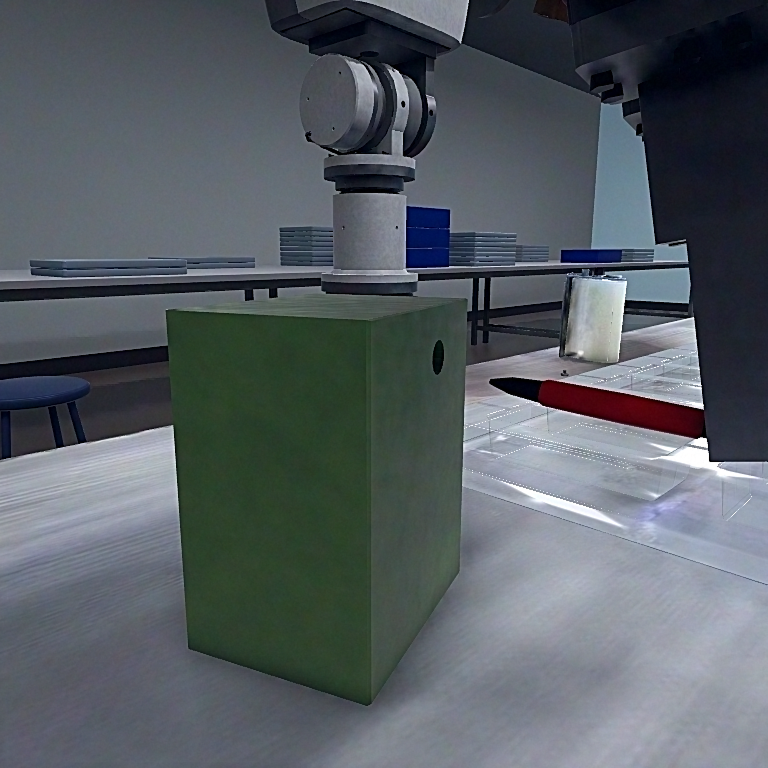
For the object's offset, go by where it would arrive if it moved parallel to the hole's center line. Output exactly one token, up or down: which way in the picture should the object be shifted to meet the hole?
up
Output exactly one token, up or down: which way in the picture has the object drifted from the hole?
down
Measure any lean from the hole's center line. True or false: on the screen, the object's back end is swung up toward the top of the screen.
False
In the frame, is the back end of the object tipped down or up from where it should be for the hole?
down
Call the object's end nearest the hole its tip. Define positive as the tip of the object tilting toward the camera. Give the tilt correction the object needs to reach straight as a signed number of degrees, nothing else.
6
